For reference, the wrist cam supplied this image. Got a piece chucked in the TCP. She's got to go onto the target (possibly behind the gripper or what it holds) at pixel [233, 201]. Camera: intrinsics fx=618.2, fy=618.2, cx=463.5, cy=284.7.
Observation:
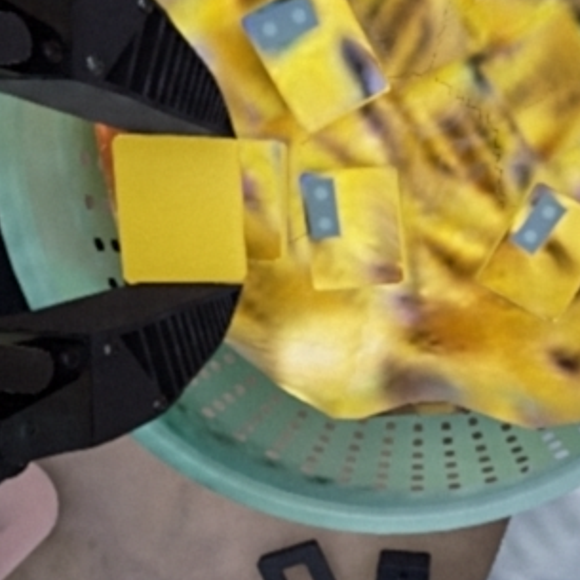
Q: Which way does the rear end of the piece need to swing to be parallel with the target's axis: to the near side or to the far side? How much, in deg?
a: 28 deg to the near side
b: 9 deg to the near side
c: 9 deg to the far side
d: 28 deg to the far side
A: c
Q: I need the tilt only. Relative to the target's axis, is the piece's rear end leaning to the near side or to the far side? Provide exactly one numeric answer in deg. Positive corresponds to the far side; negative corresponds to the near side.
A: -9
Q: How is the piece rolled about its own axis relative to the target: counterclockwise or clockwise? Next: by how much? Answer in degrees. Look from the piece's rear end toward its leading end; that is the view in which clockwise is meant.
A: counterclockwise, 4 deg
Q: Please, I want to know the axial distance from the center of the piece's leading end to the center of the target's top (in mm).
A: 28.3 mm
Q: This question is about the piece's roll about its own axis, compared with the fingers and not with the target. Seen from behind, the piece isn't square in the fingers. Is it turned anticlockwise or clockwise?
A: anticlockwise
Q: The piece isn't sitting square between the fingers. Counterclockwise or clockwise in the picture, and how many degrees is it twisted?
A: Counterclockwise, 2°
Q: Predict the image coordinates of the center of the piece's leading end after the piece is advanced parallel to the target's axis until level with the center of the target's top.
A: [221, 198]
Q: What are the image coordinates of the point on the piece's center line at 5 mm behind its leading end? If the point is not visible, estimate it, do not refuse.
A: [180, 210]
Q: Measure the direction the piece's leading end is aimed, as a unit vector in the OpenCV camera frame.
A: [-0.14, -0.14, 0.98]
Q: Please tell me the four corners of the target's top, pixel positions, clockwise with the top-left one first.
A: [181, 135], [281, 142], [282, 263], [186, 257]
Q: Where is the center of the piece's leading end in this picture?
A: [185, 209]
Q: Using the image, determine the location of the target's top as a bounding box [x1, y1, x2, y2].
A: [181, 135, 282, 263]
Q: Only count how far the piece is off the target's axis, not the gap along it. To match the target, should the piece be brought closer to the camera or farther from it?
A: Closer
